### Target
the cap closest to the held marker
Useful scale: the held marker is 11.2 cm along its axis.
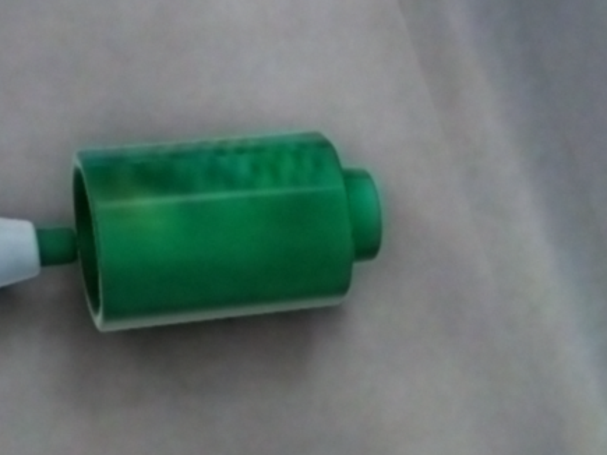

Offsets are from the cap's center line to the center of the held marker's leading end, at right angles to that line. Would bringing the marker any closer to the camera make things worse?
No
